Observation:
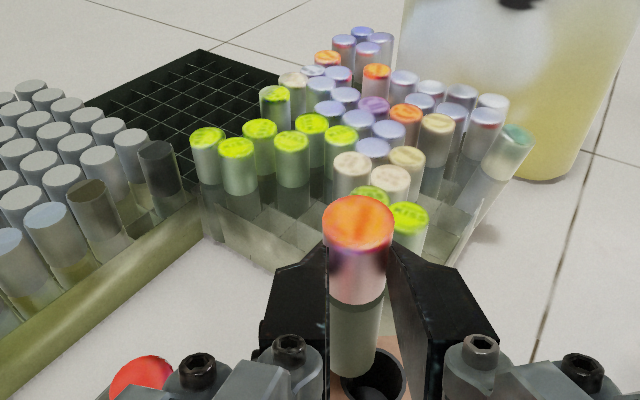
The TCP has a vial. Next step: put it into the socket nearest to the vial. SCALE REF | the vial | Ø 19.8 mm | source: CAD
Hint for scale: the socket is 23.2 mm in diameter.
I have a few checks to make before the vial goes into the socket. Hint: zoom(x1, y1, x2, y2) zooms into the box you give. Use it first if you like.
zoom(260, 150, 500, 390)
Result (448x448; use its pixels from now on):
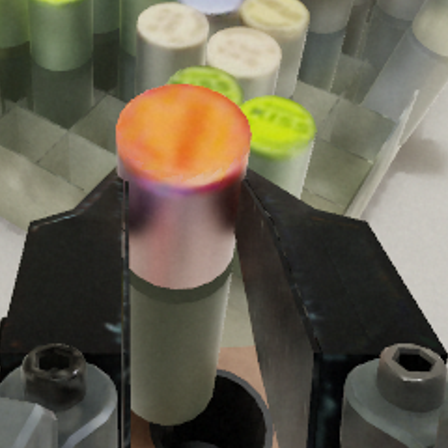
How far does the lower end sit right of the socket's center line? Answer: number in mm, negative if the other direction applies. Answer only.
-11
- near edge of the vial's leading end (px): x=158, y=427
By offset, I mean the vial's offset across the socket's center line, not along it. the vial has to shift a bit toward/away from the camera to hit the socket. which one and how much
toward, 2 mm
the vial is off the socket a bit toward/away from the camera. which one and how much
away, 2 mm
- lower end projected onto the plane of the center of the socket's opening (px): x=163, y=404
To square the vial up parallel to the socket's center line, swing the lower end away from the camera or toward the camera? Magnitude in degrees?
toward, 2°
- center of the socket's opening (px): x=211, y=424
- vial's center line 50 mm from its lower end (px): x=176, y=241
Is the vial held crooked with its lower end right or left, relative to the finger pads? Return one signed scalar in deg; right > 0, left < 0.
0
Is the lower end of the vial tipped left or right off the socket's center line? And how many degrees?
right, 1°
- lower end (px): x=166, y=382
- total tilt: 2°
